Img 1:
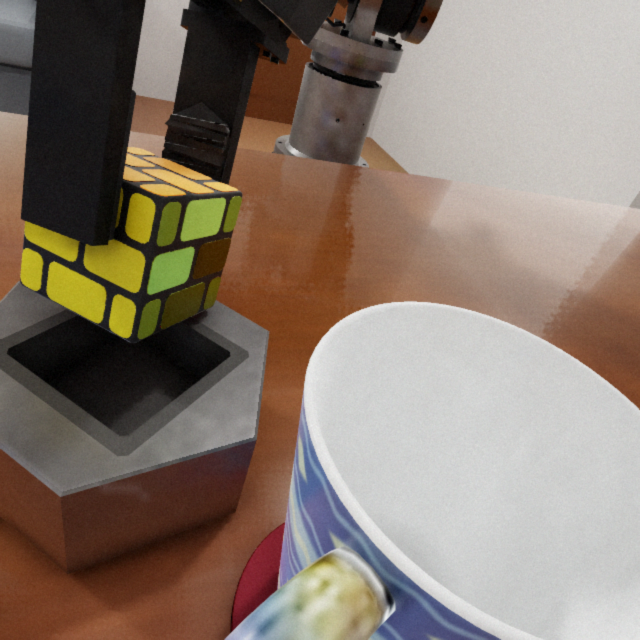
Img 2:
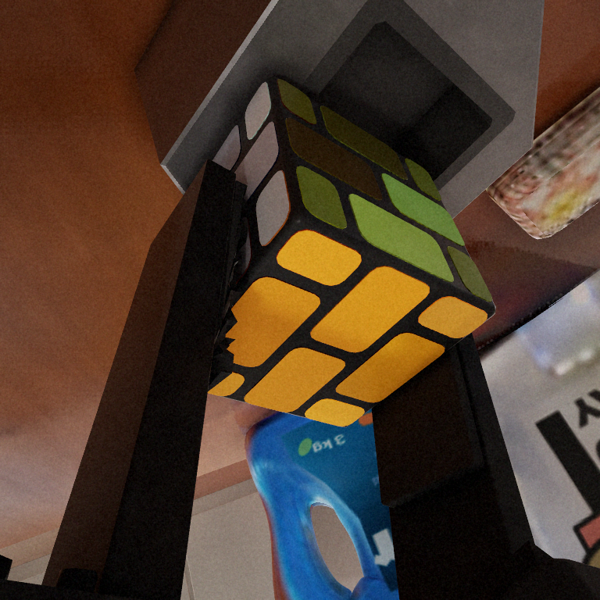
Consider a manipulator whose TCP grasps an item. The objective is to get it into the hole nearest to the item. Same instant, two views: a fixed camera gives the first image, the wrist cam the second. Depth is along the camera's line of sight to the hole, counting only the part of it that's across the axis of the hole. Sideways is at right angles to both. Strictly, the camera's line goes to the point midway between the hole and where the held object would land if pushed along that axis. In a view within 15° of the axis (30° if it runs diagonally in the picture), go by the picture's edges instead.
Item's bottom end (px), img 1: [125, 297]
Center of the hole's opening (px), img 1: [127, 352]
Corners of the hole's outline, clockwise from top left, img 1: [2, 351], [130, 290], [233, 354], [123, 439]
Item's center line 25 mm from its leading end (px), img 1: [135, 239]
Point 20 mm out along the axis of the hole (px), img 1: [129, 310]
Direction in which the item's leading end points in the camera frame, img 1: [-0.32, 0.87, 0.38]
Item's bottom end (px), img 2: [297, 199]
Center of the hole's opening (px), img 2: [372, 155]
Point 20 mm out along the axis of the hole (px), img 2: [401, 201]
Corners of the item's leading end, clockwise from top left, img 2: [269, 68], [430, 170], [316, 289], [167, 228]
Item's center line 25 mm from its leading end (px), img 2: [310, 260]
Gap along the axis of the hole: 7 mm
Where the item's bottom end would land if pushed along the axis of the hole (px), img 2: [289, 183]
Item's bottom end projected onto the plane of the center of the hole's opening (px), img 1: [124, 310]
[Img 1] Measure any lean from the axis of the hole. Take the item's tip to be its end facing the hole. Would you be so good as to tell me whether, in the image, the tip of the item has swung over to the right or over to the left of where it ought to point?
It has swung 7° over to the left.
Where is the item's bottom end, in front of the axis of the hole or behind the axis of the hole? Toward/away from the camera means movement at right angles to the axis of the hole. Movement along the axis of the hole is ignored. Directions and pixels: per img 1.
Behind
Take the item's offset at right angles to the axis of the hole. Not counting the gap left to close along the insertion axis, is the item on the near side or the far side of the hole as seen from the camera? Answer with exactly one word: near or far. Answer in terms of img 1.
far
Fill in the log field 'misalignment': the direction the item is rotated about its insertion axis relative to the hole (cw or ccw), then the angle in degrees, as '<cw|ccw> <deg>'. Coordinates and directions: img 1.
ccw 5
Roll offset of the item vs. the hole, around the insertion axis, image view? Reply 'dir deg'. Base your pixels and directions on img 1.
ccw 5
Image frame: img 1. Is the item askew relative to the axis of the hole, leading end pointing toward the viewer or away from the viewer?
Toward
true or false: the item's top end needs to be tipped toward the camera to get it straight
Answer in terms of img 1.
true
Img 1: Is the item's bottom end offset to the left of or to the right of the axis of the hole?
Left
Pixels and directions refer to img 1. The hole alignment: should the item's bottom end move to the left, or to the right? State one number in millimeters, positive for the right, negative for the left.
+2
